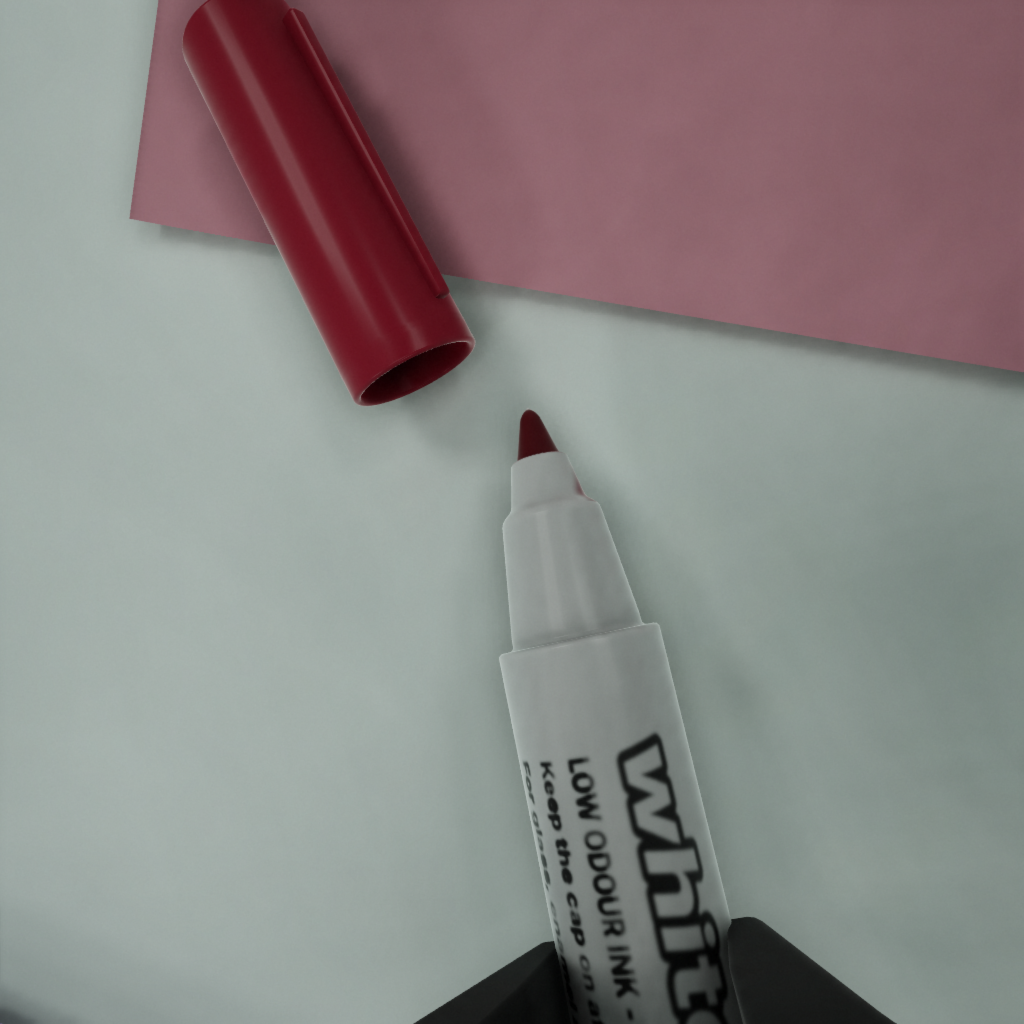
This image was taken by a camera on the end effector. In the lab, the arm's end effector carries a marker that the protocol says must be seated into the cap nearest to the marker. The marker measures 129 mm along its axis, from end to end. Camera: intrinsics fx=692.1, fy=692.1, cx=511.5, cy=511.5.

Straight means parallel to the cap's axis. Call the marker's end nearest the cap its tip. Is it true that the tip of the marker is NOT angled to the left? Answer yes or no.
yes
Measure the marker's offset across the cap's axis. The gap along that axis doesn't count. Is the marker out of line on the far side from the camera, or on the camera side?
On the camera side, 4.6 mm.
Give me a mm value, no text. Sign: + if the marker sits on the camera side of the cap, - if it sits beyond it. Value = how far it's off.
4.6
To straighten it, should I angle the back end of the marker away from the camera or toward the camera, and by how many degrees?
Away from the camera, 12 degrees
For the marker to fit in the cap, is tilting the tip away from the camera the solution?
No
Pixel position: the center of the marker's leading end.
(527, 407)
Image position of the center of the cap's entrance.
(416, 374)
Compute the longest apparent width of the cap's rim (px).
120
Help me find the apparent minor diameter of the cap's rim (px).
30
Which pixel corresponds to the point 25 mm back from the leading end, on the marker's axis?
(577, 638)
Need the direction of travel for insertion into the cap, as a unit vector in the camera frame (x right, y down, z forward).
[-0.46, -0.89, 0.01]
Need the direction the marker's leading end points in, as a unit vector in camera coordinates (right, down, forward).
[-0.20, -0.96, 0.20]
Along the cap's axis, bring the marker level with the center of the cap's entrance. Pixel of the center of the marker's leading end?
(484, 326)
